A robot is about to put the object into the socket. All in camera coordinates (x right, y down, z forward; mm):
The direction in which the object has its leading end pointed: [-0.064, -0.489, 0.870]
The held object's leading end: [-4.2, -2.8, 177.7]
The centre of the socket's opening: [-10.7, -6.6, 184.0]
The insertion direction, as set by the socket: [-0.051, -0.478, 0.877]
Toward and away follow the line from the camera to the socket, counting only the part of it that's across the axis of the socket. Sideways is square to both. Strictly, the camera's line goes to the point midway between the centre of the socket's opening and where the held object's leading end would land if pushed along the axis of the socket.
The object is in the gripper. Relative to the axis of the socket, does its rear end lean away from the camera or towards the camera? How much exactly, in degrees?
away, 1 degree
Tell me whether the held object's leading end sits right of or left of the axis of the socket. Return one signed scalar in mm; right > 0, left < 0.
6.1
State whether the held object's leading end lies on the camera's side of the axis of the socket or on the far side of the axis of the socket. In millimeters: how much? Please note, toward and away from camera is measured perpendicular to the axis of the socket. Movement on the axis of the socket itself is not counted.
far side, 0.4 mm
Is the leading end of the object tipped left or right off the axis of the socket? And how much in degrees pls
left, 1 degree
